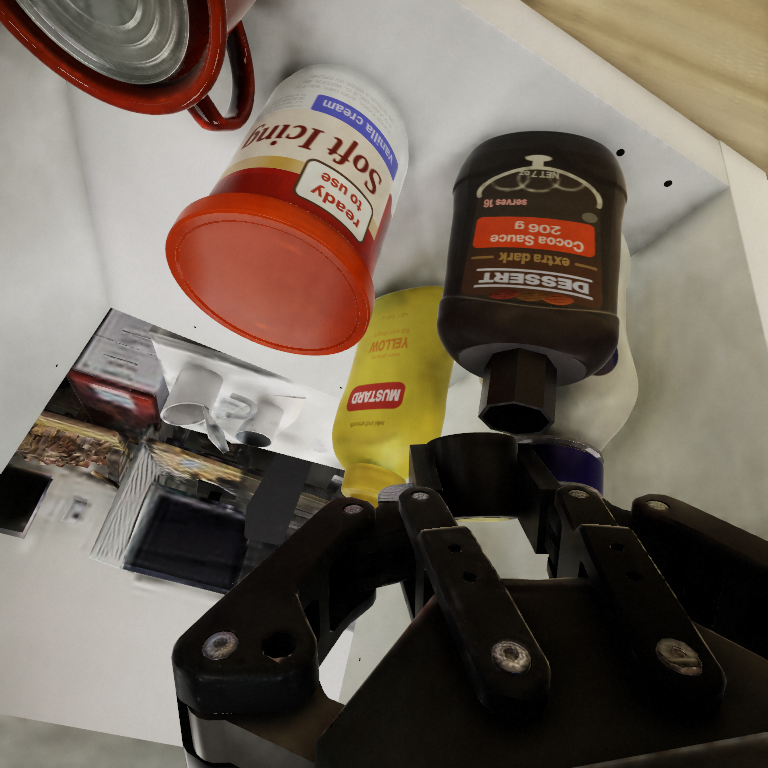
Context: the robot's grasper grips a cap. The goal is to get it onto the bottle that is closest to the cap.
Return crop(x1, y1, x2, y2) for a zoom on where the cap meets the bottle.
crop(360, 330, 590, 560)
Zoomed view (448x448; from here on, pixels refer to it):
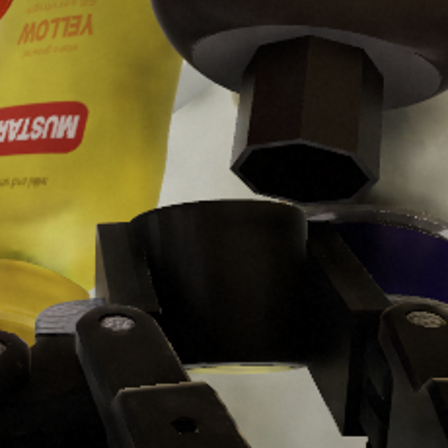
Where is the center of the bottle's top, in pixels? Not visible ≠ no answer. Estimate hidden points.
(302, 174)
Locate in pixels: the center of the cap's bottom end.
(215, 220)
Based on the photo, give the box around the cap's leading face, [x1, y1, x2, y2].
[129, 198, 306, 239]
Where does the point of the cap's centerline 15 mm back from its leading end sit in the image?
(222, 303)
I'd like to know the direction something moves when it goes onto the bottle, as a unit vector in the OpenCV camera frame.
[0.22, -0.85, 0.48]
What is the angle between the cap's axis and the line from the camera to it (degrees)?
77
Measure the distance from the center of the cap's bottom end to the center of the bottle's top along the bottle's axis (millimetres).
11
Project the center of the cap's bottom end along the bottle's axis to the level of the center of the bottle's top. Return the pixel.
(223, 167)
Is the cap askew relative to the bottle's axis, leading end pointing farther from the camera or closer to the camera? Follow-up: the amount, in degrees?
11° closer
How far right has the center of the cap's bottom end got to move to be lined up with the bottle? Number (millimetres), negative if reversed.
+14
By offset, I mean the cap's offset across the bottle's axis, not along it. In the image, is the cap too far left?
Yes
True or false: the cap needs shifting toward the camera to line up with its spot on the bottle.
True
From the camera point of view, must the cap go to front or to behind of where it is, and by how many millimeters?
To front, 1 mm
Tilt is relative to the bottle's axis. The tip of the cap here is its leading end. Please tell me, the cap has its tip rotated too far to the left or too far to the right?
Too far to the left.
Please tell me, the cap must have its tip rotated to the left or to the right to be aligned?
To the right.
